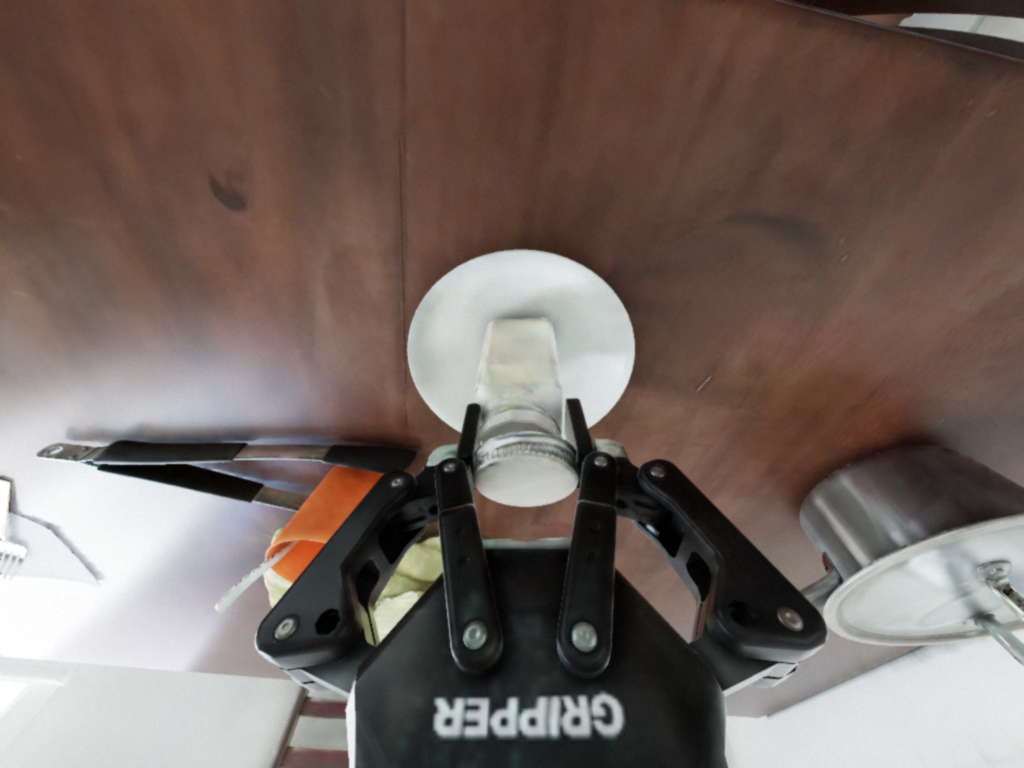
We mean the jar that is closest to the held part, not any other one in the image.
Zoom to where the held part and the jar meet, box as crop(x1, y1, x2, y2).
crop(400, 340, 590, 530)
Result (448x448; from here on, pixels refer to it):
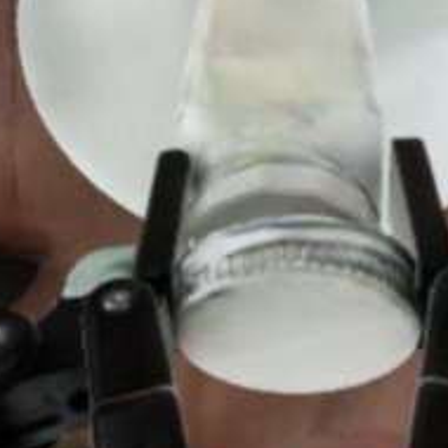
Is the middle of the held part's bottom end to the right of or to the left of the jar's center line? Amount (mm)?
3 mm right
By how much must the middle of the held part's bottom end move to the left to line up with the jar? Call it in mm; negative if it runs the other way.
+3
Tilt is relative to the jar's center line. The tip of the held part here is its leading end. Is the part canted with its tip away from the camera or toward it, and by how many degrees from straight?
Tip toward the camera, 11°
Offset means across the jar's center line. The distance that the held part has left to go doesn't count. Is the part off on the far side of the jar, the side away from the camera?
No
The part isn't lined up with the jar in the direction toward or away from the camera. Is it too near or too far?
Too near
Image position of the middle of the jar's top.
(281, 264)
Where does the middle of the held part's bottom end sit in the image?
(296, 288)
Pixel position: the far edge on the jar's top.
(282, 332)
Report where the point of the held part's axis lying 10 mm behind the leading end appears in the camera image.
(296, 339)
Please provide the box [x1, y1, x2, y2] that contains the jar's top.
[180, 186, 383, 331]
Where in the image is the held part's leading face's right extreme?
(421, 288)
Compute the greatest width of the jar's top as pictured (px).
203
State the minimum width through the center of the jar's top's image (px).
144
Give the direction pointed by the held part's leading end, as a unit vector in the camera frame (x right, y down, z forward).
[0.02, -0.71, 0.71]
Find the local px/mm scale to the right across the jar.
5.3
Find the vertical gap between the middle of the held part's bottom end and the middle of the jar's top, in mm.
7
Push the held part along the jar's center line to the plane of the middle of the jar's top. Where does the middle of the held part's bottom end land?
(296, 258)
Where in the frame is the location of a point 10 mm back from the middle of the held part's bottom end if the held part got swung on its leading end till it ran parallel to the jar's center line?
(296, 332)
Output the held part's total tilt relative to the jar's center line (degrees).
11
